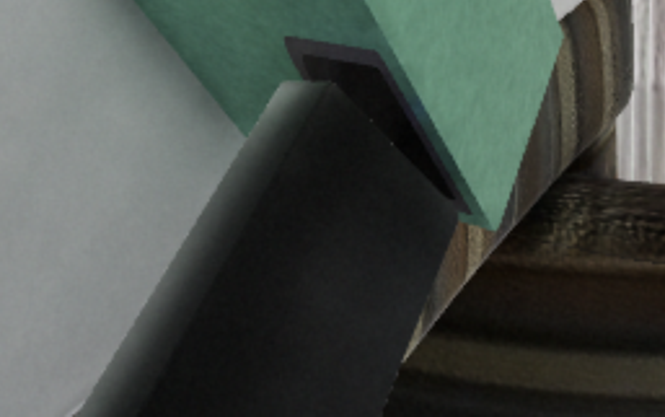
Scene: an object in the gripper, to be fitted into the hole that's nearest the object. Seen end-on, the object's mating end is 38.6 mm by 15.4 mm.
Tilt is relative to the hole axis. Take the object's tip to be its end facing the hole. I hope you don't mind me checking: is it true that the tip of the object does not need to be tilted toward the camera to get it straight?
Yes
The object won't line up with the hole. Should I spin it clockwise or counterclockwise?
Spin it 16° clockwise.
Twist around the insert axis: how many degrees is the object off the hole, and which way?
16°, counterclockwise
